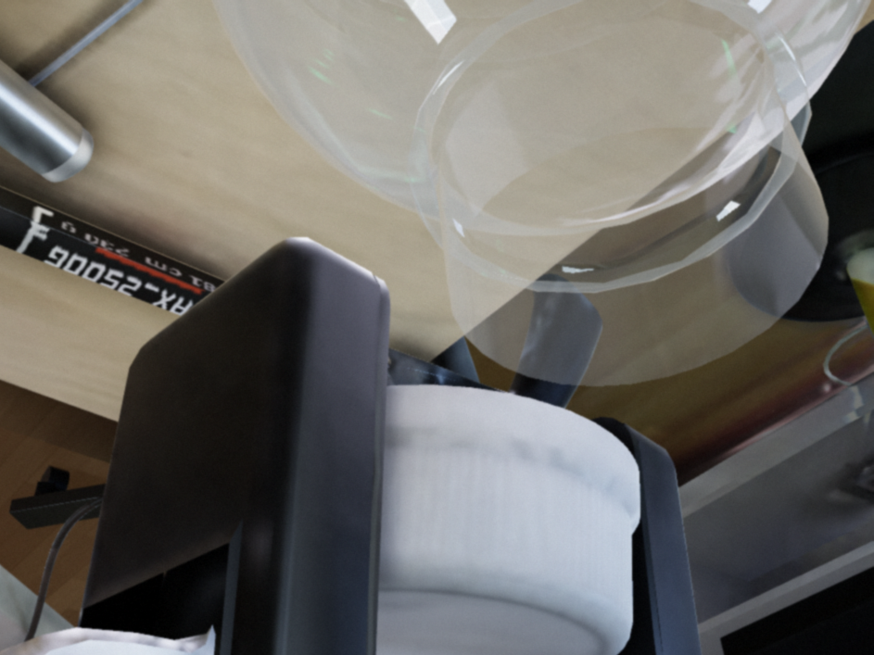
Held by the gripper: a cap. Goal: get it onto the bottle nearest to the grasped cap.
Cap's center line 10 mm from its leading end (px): (432, 611)
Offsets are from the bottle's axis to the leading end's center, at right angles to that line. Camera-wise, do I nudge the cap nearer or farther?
nearer
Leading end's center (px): (439, 475)
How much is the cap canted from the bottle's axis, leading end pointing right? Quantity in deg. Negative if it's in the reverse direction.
8
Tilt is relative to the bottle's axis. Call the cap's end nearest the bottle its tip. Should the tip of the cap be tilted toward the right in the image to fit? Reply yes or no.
no
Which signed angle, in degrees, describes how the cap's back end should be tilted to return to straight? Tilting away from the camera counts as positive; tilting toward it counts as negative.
-7°
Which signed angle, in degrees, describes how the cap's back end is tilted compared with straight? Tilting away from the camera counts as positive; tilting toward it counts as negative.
+7°
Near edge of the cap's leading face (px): (401, 382)
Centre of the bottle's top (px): (606, 170)
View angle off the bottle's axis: 44°
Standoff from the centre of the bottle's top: 14.0 mm
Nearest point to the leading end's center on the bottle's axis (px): (646, 327)
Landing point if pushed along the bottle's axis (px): (427, 327)
